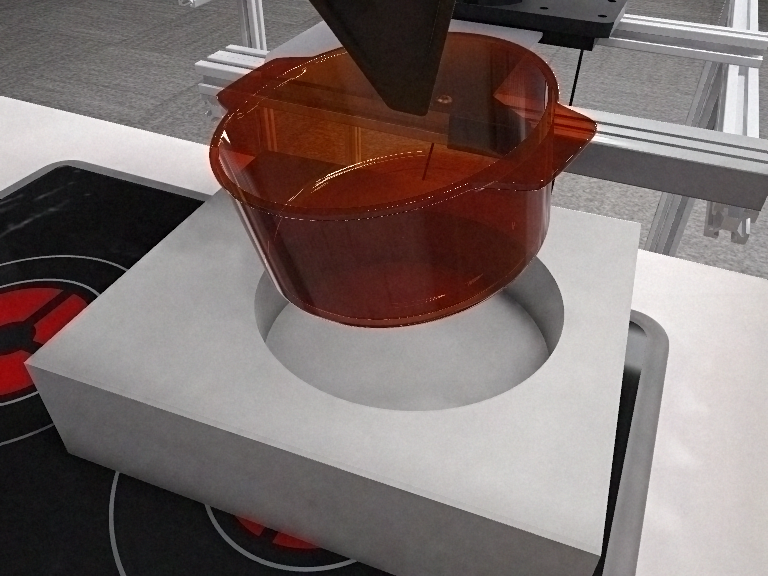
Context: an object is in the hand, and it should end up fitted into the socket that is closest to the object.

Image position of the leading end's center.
[404, 229]
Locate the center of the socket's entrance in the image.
[408, 291]
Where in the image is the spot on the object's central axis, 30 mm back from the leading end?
[384, 137]
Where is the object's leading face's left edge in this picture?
[272, 245]
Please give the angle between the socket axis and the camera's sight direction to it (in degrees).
50°
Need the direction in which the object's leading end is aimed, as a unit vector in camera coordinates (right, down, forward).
[0.19, 0.72, 0.67]
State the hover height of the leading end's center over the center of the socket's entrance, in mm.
8.5 mm
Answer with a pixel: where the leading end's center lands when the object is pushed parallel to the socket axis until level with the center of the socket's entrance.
[403, 253]
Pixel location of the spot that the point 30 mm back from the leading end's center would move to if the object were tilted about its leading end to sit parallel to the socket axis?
[407, 131]
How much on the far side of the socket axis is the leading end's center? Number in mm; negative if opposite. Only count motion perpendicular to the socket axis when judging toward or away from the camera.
+17.3
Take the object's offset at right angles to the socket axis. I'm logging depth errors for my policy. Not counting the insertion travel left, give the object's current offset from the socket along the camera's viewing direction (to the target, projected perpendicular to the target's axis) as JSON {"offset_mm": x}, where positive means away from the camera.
{"offset_mm": 17.3}
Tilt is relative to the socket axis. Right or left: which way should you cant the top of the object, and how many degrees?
Right, 11 degrees
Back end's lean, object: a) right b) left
b
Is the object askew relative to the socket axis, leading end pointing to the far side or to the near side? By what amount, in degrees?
far side, 4°
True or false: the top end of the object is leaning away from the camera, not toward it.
False
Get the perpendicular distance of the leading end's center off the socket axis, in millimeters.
17.4 mm
